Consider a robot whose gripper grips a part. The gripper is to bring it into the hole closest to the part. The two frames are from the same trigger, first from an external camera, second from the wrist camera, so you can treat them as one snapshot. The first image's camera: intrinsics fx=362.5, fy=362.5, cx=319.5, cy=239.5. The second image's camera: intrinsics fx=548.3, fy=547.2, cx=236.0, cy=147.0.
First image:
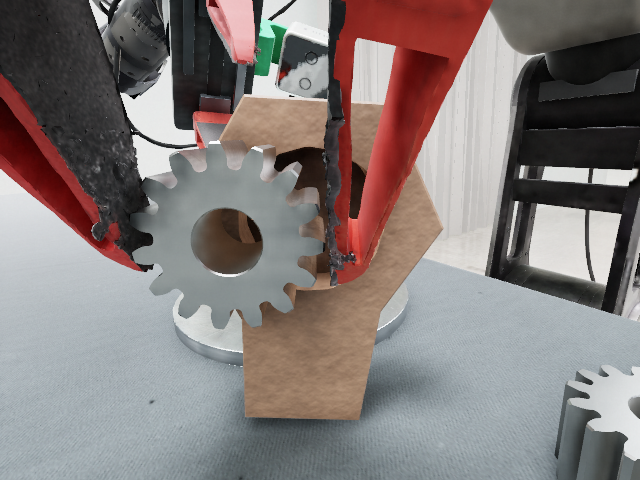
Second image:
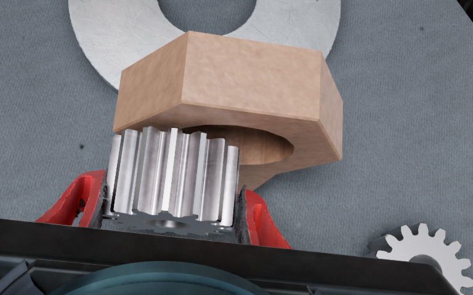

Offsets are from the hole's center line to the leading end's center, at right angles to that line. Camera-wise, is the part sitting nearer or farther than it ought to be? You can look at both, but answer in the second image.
nearer
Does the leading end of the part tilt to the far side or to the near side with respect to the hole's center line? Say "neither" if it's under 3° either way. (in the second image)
neither
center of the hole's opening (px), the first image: (311, 222)
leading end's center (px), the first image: (248, 217)
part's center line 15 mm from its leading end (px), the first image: (237, 230)
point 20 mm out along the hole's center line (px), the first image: (311, 241)
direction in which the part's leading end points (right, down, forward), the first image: [-0.01, -0.27, 0.96]
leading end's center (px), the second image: (177, 147)
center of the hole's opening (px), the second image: (230, 146)
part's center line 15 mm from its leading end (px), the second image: (171, 191)
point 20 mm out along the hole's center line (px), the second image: (226, 204)
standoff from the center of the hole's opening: 3.1 mm
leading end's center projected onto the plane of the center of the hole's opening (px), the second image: (178, 139)
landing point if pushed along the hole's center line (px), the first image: (249, 215)
